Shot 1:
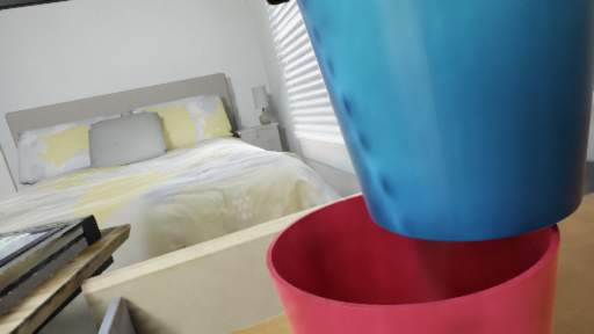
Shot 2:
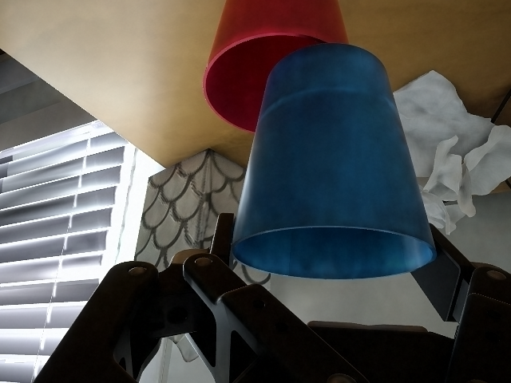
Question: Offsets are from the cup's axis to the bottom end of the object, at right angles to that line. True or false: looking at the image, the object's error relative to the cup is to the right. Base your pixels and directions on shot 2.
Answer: True

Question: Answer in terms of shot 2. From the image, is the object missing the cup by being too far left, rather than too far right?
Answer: No

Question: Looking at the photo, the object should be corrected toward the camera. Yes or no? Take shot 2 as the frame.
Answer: No

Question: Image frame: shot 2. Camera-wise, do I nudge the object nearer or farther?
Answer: farther
